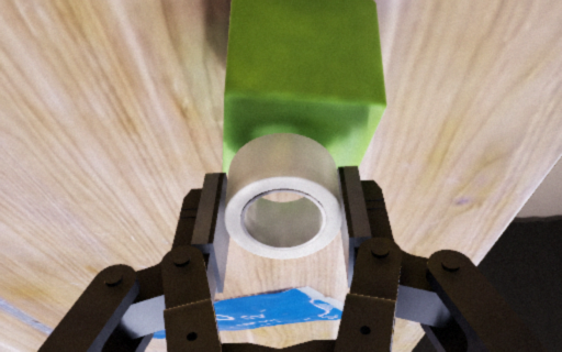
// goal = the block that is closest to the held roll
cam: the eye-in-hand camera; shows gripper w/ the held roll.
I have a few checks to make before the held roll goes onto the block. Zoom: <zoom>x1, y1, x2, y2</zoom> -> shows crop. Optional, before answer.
<zoom>160, 10, 460, 310</zoom>
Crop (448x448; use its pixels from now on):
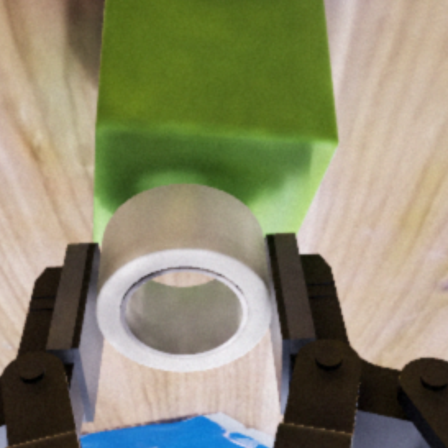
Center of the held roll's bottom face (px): [183, 247]
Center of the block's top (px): [204, 201]
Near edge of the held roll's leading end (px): [182, 182]
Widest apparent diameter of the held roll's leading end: 162 px
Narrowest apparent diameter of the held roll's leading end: 122 px
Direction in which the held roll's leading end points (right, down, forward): [-0.01, -0.66, 0.75]
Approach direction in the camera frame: [0.01, -0.87, 0.49]
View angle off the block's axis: 57°
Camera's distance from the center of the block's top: 20.2 cm
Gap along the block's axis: 1.17 cm
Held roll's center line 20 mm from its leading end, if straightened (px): [182, 322]
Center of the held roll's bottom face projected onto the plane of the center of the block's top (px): [183, 206]
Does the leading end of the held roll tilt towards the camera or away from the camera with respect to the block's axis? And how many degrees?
Away, 20°
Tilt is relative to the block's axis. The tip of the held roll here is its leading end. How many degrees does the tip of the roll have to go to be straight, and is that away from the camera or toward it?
20°, toward the camera
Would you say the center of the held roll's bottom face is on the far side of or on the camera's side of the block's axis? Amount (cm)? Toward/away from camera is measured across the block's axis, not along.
Far side, 0.27 cm
